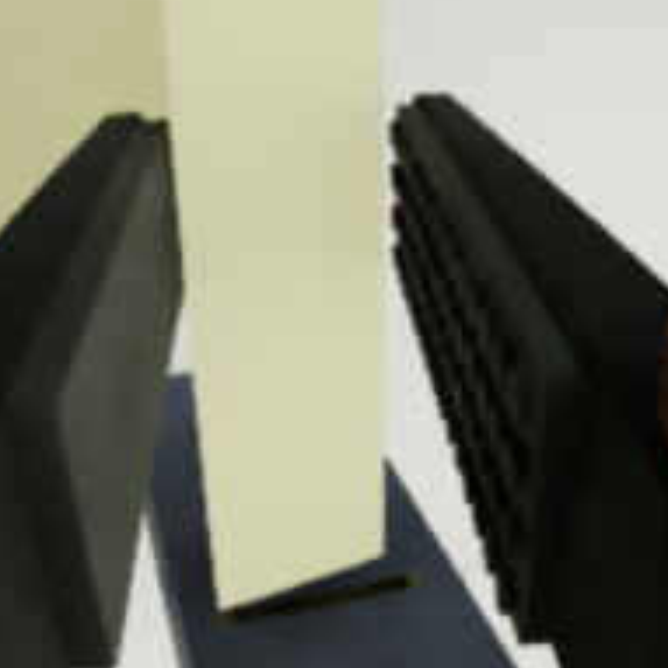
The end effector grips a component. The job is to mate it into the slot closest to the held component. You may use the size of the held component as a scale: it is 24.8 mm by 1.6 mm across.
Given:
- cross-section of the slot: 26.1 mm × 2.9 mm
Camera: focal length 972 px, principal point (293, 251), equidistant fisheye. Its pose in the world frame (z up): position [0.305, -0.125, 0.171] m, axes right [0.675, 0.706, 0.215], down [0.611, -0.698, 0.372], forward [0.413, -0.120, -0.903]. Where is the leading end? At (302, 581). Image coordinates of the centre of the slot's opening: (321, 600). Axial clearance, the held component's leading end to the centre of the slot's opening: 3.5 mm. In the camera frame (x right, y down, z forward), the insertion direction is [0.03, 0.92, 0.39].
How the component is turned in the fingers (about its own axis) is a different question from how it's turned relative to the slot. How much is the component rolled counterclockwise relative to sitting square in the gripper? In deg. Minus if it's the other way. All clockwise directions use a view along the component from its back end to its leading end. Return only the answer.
+24

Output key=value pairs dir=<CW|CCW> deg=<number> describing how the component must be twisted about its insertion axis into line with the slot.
dir=CW deg=11

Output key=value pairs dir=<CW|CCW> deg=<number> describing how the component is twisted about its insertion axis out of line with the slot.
dir=CCW deg=11

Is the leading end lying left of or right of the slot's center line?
Left

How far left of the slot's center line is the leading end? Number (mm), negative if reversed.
+3

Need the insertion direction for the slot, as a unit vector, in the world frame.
[0.74, -0.67, 0.00]

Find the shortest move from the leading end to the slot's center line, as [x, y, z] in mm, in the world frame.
[1.6, 1.8, 0.8]

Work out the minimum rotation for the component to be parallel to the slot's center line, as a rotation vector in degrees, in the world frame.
[0, 0, 0]
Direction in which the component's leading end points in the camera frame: [0.04, 0.92, 0.38]
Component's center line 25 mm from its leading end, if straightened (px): (297, 433)
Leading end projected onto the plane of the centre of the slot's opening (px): (303, 599)
